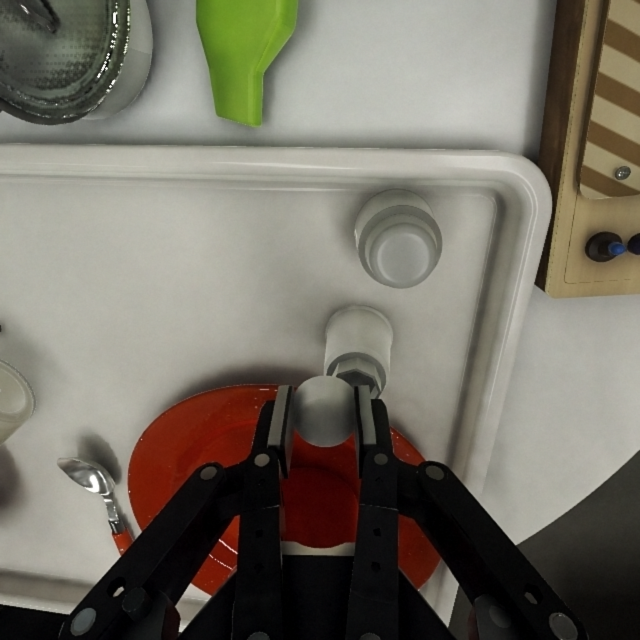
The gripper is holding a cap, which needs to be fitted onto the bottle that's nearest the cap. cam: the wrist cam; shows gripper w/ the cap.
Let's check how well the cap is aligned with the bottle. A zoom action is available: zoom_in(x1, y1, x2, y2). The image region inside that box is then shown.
zoom_in(270, 320, 450, 500)
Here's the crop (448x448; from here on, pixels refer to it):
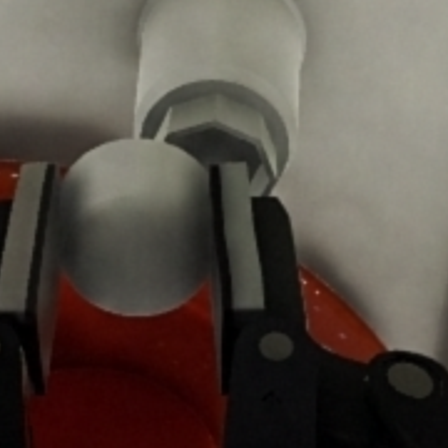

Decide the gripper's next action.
Tilt the cap's rear end 5° to the left and 3° away from the viewer, pivoting on its leading end. Shift the cap 13.8 mm to the right and 2.9 mm toward the viewer. Then guide it straight on.

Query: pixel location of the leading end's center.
[138, 210]

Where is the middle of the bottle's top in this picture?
[211, 176]

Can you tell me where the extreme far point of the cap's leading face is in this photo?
[130, 278]

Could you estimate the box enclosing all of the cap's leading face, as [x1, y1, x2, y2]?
[56, 138, 219, 278]

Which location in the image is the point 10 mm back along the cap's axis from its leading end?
[136, 241]

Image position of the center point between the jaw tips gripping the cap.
[137, 193]

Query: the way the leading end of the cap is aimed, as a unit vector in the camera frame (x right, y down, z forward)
[0.04, -0.35, 0.93]

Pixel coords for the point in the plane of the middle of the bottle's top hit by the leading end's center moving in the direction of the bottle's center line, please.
[143, 179]

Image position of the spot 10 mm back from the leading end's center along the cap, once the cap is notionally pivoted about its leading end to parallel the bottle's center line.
[132, 242]

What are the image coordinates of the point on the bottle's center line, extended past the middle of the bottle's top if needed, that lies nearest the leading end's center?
[209, 208]
